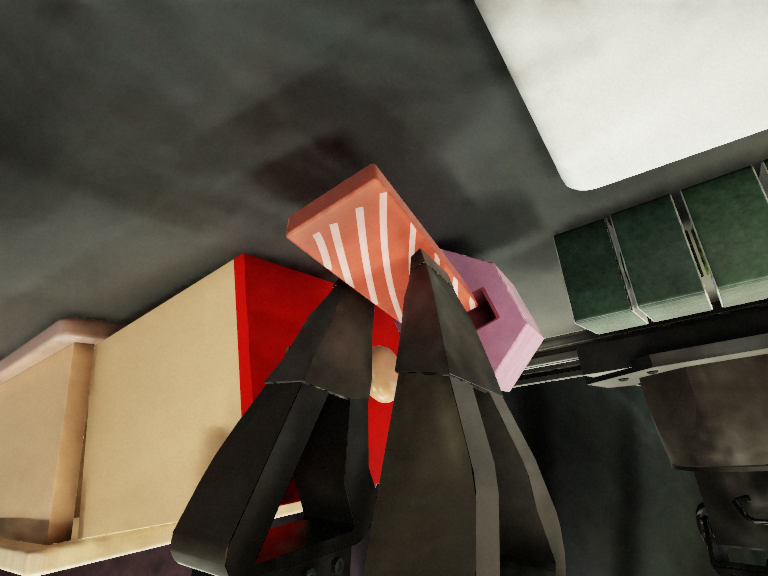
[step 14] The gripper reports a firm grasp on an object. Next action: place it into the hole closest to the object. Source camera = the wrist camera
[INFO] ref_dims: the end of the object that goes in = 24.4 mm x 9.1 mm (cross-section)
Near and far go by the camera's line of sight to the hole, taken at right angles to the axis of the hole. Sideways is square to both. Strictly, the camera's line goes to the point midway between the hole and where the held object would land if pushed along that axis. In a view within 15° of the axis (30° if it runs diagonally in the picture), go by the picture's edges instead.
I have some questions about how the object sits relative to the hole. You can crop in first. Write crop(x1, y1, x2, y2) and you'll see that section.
crop(260, 110, 580, 430)
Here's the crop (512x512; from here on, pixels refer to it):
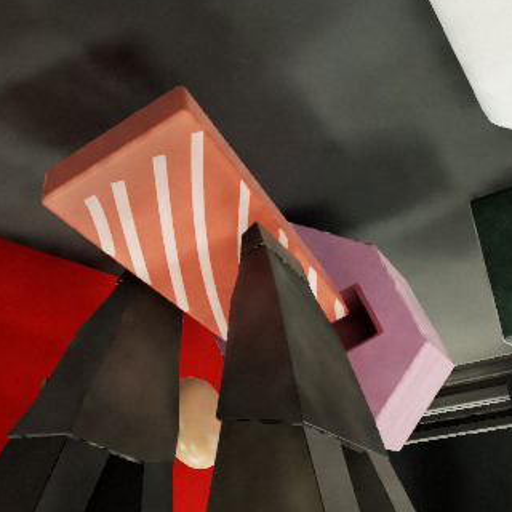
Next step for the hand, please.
Swing the object's back end 7° down in the image, pivoting on its leading end. Shift the object 1 mm down in the image and 5 mm toward the camera. Then slide it straight in.
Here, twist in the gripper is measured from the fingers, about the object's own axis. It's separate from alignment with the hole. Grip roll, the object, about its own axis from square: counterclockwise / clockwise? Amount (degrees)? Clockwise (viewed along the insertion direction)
Counterclockwise, 26°
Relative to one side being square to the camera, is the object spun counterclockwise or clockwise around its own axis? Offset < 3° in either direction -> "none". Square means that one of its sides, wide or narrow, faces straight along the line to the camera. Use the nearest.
Clockwise
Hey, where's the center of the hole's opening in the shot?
[312, 339]
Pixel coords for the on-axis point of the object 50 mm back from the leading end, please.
[199, 229]
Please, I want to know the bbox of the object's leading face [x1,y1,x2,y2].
[242, 282, 350, 363]
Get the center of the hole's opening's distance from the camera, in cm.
16.0 cm
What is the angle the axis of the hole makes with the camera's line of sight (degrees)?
22°
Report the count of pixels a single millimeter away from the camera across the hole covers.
4.2
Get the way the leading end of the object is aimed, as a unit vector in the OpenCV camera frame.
[0.44, 0.36, 0.82]
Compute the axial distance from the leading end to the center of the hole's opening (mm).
1 mm
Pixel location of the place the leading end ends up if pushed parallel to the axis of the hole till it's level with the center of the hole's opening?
[296, 324]
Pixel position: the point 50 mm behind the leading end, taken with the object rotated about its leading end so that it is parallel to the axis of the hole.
[186, 263]
